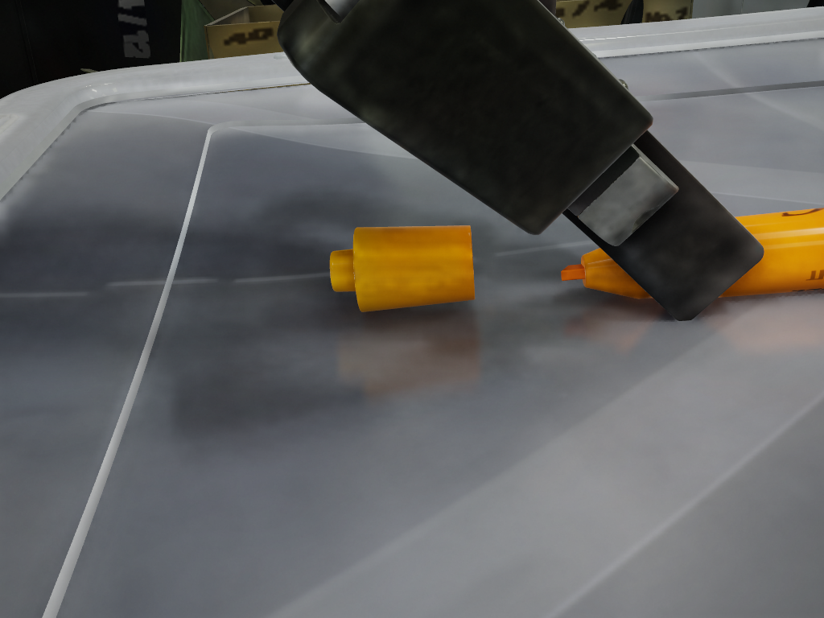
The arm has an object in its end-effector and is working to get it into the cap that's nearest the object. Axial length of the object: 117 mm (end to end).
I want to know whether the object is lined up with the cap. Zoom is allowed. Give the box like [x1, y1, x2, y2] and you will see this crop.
[430, 210, 620, 400]
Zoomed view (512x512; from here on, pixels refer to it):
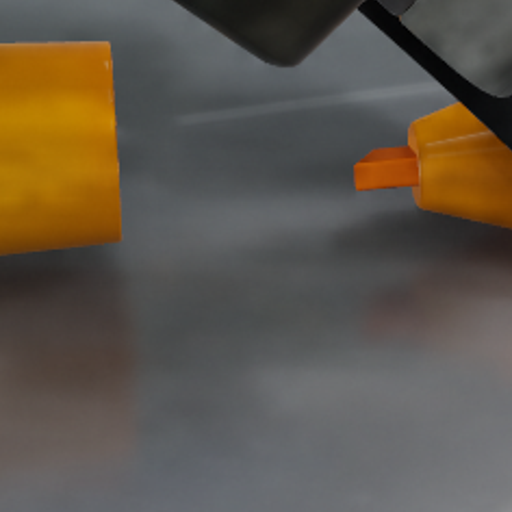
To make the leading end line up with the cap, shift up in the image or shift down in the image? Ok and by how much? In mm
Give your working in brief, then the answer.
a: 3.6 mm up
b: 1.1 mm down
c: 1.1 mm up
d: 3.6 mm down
Leading end at (351, 172), cap at (115, 142)
Gap along the axis ≈ 18.4 mm
Pushed straight in, it lands at (118, 187)
Its miss has a component of 45.8 px down in the image
Scale that way ≈ 12.59 px/mm
Offset = 45.8 / 12.59 = 3.6 mm
Answer: a
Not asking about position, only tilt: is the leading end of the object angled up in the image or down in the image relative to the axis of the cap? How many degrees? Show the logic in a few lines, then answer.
Leading end at (351, 172)
10 mm back along its center line: (478, 161)
If it were straight, that would be at (479, 164)
The difference has a component of 3.8 px up in the image
At about 12.7 px/mm, that's 3.8 / 12.7 = 0.3 mm
Its back end leans asin(0.3 / 10) = 2° that way, so its leading end points down in the image
Answer: 2 degrees down
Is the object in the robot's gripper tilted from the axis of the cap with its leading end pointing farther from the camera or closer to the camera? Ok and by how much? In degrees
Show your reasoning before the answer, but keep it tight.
Leading end at (351, 172)
10 mm back along its center line: (478, 161)
If it were straight, that would be at (479, 164)
The difference has a component of 0.3 px farther from the camera
At about 1.89 px/mm, that's 0.3 / 1.89 = 0.2 mm
Its back end leans asin(0.2 / 10) = 1° that way, so its leading end points closer to the camera
Answer: 1 degree closer
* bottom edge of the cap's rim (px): (121, 228)
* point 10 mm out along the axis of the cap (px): (242, 133)
